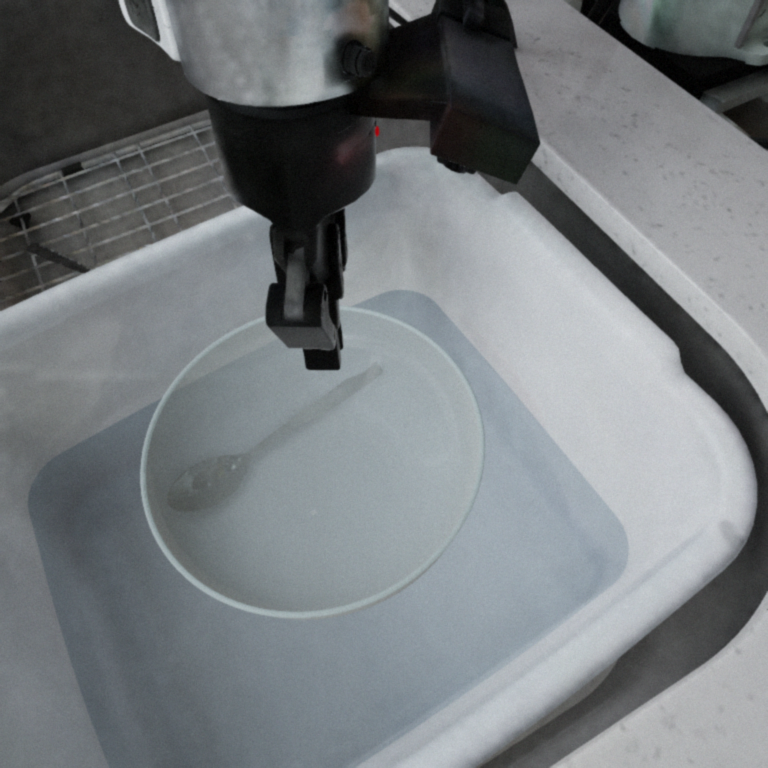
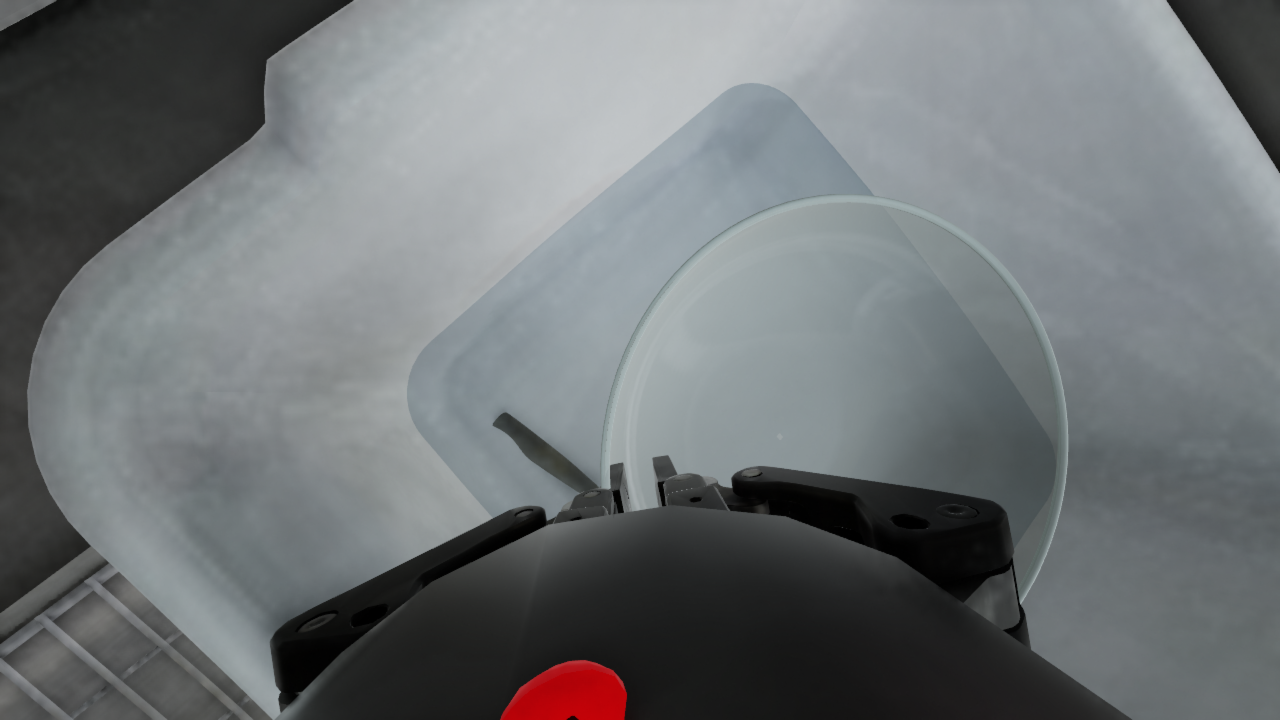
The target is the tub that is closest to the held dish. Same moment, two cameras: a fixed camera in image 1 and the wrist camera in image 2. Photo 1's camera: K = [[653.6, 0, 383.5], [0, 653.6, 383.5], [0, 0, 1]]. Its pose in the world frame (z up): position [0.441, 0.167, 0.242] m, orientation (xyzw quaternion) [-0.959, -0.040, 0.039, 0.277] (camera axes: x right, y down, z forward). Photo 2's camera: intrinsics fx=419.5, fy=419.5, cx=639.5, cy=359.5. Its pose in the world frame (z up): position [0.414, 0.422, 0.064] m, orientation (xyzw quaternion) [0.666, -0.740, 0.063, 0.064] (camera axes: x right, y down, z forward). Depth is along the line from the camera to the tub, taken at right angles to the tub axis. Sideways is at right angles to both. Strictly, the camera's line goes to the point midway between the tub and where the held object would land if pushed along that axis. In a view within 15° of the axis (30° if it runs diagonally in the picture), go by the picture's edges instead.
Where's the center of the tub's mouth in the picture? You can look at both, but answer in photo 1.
[311, 510]

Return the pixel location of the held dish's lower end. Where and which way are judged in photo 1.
[329, 488]

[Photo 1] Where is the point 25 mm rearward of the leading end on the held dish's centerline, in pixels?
[322, 471]

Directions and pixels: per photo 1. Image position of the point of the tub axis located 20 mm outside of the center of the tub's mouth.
[306, 497]

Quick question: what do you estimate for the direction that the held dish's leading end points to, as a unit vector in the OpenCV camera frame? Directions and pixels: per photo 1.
[0.07, 0.53, 0.84]

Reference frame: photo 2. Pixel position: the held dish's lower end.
[769, 425]

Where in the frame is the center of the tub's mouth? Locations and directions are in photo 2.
[792, 439]

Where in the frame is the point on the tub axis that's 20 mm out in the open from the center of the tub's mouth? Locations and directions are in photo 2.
[814, 446]

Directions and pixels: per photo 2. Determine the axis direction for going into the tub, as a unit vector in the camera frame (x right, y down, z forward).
[-0.18, 0.01, 0.98]

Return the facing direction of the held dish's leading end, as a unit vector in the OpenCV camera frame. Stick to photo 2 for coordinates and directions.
[-0.19, -0.01, 0.98]

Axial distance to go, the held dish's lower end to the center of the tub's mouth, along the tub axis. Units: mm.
3.3 mm

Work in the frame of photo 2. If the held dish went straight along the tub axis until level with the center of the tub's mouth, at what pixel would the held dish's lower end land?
[766, 424]

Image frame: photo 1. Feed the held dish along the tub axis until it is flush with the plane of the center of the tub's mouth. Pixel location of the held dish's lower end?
[329, 490]

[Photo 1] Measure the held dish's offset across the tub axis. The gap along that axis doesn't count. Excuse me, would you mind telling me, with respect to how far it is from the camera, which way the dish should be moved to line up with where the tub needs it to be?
Nearer the camera

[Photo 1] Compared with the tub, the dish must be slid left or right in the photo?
Left

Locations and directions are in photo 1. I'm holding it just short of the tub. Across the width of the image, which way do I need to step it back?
To the left.

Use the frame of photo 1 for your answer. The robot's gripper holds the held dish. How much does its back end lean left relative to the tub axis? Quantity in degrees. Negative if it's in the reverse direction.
1
